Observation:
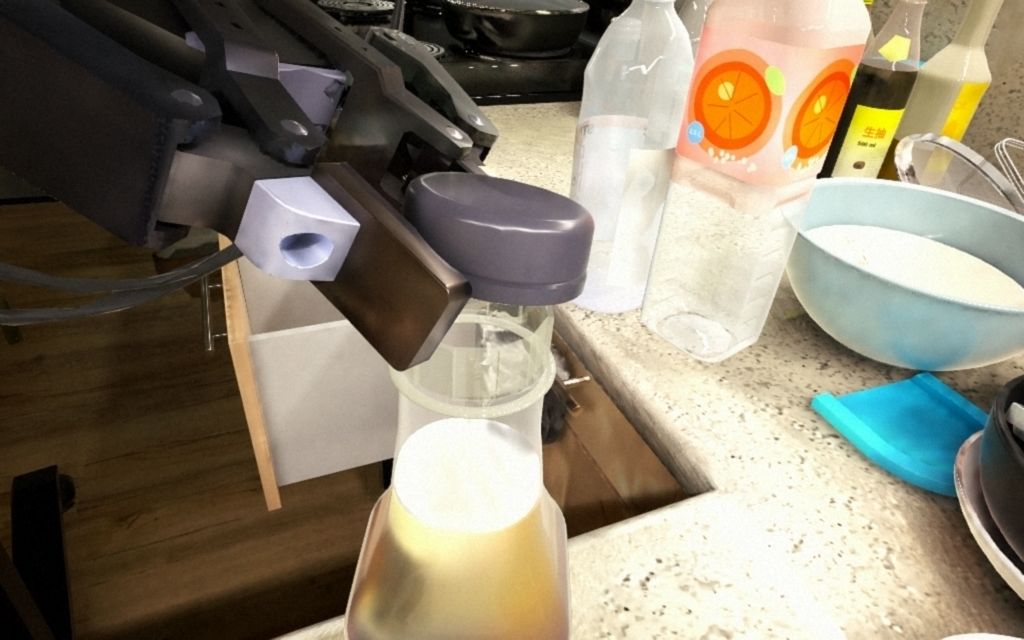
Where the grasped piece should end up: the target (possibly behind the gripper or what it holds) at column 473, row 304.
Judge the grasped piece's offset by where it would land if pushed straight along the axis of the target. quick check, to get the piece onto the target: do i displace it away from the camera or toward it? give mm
toward the camera, 2.4 mm
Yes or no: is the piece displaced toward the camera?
No
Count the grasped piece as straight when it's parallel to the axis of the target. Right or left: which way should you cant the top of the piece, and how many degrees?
Left, 7 degrees
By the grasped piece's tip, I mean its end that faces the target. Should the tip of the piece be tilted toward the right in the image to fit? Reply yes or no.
yes
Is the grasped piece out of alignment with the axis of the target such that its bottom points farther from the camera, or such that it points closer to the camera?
closer
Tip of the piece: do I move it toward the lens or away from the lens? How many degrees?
Away from the lens, 10°
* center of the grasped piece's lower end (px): [490, 267]
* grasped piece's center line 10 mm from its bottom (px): [498, 222]
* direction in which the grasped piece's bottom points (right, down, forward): [-0.19, 0.90, 0.39]
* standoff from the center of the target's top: 8.1 mm
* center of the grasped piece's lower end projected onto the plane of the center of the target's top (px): [488, 299]
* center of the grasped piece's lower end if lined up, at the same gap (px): [475, 272]
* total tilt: 13 degrees
